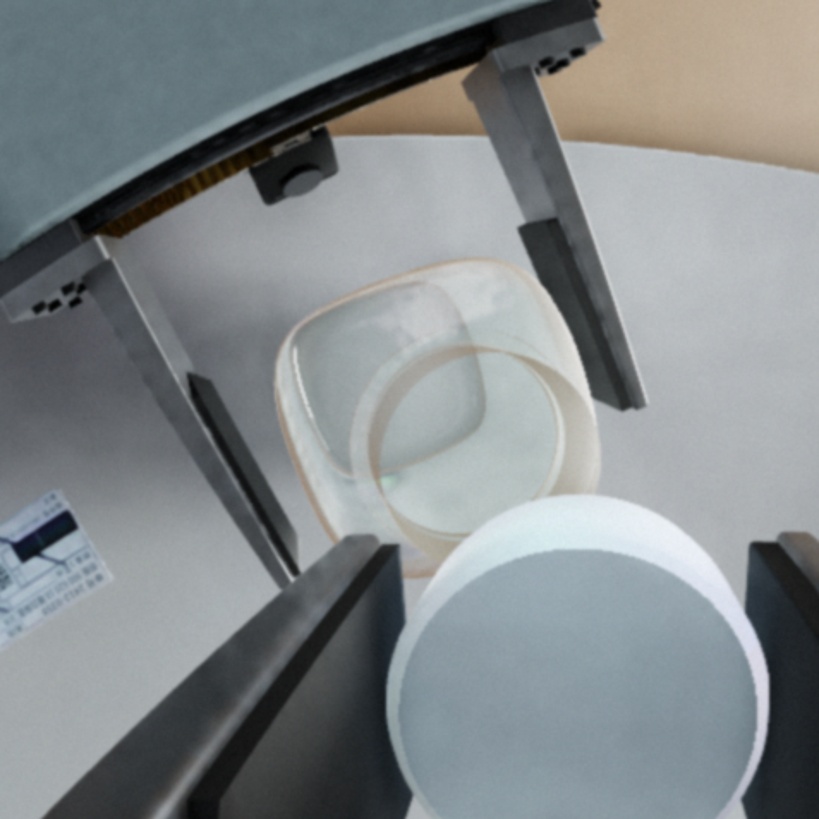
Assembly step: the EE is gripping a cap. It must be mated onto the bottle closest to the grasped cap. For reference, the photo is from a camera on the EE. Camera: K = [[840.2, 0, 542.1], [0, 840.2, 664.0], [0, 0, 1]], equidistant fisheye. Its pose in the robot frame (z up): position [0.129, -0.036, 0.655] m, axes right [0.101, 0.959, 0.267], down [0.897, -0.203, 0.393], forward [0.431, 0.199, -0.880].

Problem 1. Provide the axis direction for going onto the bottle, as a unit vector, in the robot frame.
[0.00, 0.00, -1.00]
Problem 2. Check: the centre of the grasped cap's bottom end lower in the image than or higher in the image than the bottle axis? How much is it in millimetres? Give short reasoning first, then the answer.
Leading end at [579, 653], bottle at [493, 464]
Gap along the axis ≈ 32.1 mm
Pushed straight on, it lands at [514, 572]
Its miss has a component of 109.0 px down in the image
Scale that way ≈ 6.56 px/mm
Offset = 109.0 / 6.56 = 16.6 mm
=> lower, 16.6 mm
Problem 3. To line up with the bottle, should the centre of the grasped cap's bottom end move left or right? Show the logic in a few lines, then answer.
Leading end at [579, 653], bottle at [493, 464]
Gap along the axis ≈ 32.1 mm
Pushed straight on, it lands at [514, 572]
Its miss has a component of 18.9 px right
Scale that way ≈ 6.64 px/mm
Offset = 18.9 / 6.64 = 2.8 mm
=> left
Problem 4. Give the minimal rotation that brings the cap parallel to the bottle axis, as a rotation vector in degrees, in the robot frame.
[-18, 6, 0]
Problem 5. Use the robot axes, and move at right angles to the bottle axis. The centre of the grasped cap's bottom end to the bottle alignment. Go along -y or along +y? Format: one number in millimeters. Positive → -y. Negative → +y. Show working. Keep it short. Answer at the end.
Move right ≈ -2.8 mm, along [0.10, 0.99, 0.00]
Move down in the image ≈ -16.6 mm, along [0.99, -0.10, 0.00]
y: -2.8 × 0.99 + -16.6 × -0.1 = -1.1 mm
=> 1.1
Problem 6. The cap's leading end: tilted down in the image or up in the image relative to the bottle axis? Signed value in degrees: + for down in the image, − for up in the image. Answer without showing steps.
4
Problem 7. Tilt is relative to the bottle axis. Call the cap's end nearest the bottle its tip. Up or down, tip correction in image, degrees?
Up 4°
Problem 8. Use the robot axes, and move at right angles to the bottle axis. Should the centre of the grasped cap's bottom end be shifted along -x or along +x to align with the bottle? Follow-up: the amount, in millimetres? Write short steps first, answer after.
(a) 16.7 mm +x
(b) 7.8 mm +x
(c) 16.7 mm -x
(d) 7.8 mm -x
Move right ≈ -2.8 mm, along [0.10, 0.99, 0.00]
Move down in the image ≈ -16.6 mm, along [0.99, -0.10, 0.00]
x: -2.8 × 0.1 + -16.6 × 0.99 = -16.7 mm
=> c
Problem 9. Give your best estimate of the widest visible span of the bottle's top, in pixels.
226 px
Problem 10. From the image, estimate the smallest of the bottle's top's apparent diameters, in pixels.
214 px
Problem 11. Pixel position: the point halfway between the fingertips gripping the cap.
[578, 661]
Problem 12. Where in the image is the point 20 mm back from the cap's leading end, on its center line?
[577, 724]
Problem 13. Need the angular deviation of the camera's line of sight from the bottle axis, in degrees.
16°
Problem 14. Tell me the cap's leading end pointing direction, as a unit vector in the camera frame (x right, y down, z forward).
[0.05, -0.35, 0.94]
